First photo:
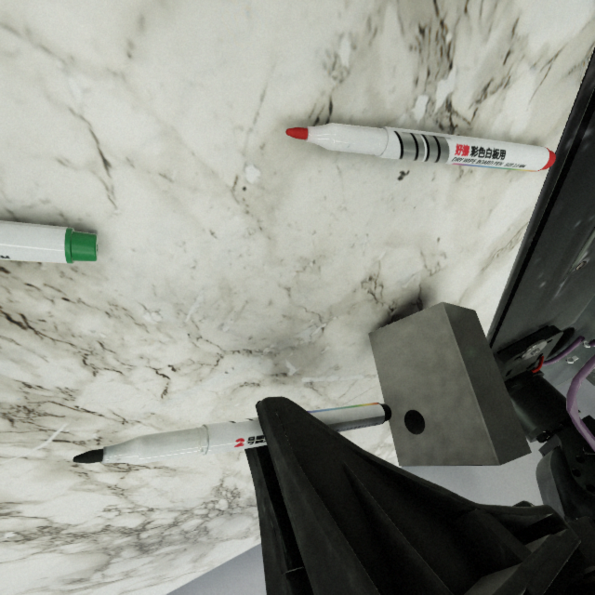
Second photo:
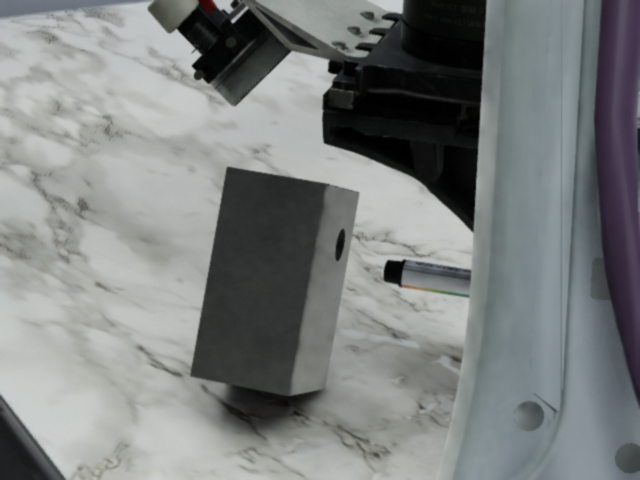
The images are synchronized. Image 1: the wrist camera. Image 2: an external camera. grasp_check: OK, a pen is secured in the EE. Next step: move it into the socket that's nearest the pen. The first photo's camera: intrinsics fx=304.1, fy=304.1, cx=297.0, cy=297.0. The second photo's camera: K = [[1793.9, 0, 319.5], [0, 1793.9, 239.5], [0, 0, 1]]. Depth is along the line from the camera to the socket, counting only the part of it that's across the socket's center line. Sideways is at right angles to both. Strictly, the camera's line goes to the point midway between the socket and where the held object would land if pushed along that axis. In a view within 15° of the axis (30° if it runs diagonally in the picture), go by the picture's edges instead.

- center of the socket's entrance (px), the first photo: (414, 422)
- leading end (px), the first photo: (385, 412)
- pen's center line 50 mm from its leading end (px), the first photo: (314, 422)
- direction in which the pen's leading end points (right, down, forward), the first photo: [0.80, 0.13, 0.59]
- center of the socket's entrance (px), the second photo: (340, 244)
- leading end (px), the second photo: (386, 270)
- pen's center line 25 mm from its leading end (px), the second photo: (448, 280)
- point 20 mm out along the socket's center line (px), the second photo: (389, 253)
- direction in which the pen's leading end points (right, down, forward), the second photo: [-0.96, -0.15, 0.25]
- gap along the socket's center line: 19 mm
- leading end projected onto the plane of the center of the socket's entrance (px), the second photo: (338, 262)
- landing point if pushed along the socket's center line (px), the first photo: (406, 409)
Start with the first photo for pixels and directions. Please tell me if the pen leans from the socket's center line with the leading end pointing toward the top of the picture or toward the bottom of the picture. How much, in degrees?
up, 1°
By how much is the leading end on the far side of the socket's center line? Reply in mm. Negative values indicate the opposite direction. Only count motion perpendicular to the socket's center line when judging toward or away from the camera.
3
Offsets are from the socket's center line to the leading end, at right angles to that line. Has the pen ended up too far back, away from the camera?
Yes
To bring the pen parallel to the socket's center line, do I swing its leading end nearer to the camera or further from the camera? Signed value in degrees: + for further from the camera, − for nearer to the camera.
0
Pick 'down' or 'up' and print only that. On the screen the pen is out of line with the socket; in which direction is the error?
up
